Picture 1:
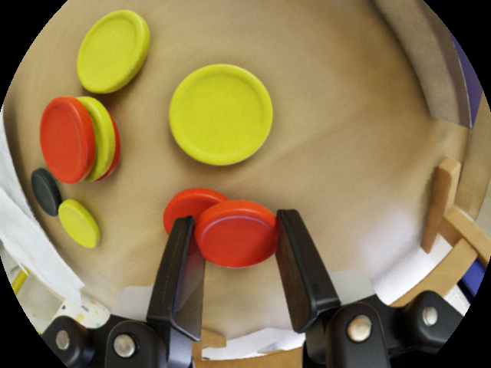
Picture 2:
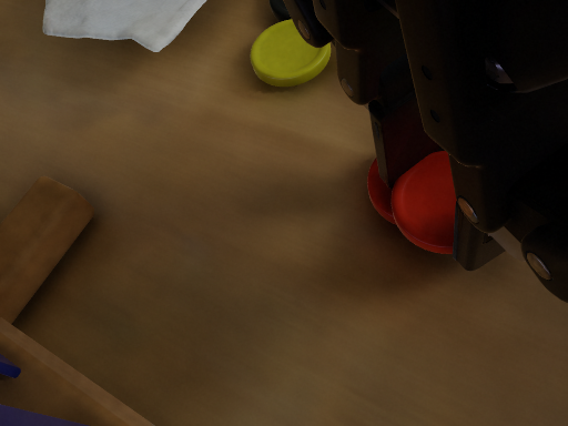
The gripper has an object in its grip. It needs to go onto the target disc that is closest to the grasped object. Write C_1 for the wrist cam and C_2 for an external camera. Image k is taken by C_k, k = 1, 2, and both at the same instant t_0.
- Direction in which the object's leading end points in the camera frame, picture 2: [0.26, 0.45, 0.86]
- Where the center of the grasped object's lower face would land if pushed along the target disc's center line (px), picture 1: (237, 228)
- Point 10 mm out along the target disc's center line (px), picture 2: (417, 159)
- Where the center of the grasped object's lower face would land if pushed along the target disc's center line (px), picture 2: (446, 210)
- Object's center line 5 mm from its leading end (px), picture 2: (447, 197)
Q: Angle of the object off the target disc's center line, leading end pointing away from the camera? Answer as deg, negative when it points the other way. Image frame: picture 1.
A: -3
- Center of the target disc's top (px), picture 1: (200, 228)
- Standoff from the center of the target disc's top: 0.0031 m
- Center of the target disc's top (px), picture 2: (418, 177)
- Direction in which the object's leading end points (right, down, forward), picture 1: [-0.07, -0.49, 0.87]
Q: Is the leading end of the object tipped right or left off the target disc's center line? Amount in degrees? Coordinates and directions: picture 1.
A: 0°
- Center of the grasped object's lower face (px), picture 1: (237, 233)
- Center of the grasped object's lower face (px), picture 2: (447, 205)
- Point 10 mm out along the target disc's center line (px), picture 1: (196, 247)
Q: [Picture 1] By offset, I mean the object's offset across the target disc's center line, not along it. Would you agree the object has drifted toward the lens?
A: Yes
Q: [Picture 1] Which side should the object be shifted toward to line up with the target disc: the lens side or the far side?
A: the far side
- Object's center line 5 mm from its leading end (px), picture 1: (237, 243)
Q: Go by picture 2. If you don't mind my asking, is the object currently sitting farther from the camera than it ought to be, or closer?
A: closer
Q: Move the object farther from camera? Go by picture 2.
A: Yes
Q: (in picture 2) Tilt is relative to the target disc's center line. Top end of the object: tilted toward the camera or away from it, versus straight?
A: Toward
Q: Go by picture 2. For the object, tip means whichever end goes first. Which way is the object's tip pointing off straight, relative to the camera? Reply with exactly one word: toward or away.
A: away
